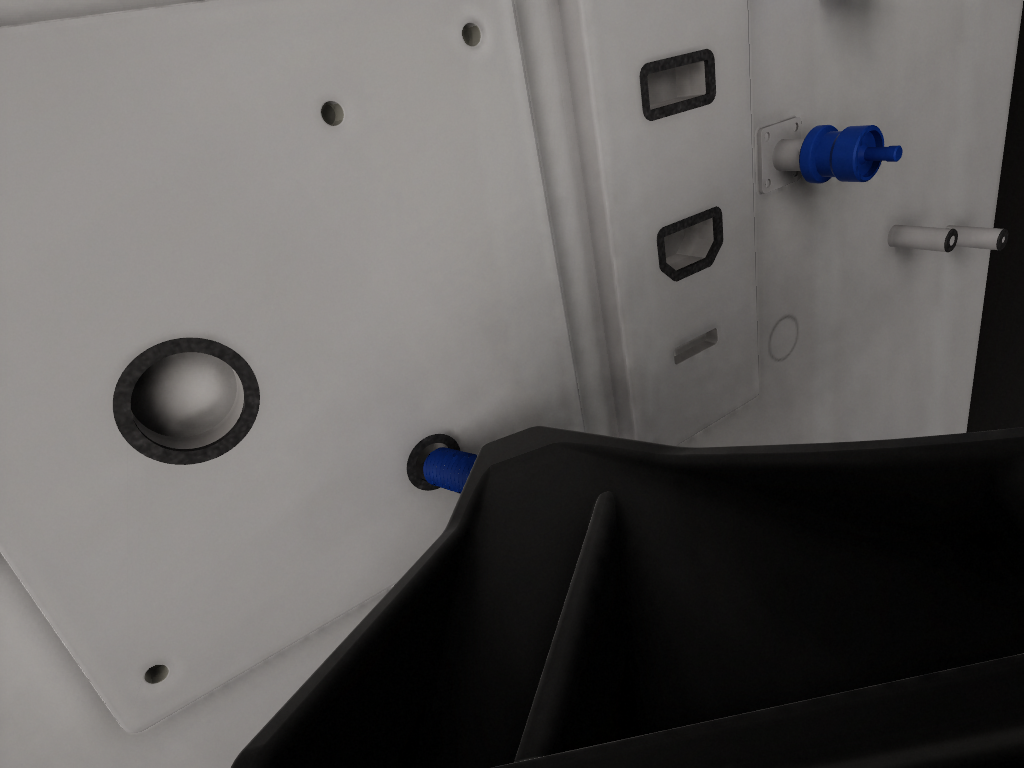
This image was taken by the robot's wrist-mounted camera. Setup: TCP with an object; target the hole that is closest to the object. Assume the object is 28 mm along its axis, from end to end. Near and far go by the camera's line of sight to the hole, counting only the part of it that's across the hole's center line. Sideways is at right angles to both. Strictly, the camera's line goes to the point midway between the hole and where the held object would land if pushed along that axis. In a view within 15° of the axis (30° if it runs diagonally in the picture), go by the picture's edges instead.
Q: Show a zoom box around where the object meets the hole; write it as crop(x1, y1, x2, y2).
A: crop(390, 400, 490, 500)
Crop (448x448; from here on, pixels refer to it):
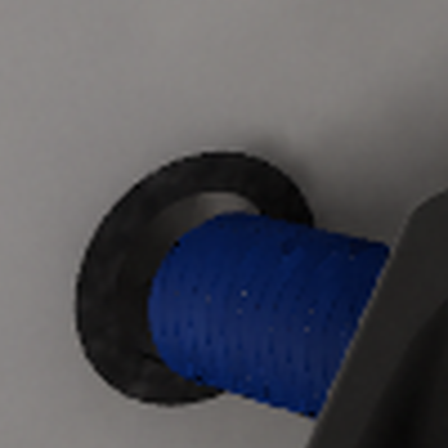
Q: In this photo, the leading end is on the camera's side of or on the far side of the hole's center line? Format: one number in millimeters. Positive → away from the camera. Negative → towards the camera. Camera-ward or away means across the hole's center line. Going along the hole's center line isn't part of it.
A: 0
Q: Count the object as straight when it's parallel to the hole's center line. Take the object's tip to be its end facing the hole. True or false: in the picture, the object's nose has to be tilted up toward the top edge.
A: True
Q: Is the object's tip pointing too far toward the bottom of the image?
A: Yes
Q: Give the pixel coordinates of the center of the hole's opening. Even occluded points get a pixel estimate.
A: (199, 280)
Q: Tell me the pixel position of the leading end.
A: (222, 297)
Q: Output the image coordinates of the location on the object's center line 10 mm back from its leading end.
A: (347, 331)
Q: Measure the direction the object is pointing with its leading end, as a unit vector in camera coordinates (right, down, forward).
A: [-0.64, -0.05, 0.77]
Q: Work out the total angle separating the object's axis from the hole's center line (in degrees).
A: 13.5°
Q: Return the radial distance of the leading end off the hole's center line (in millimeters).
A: 0 mm
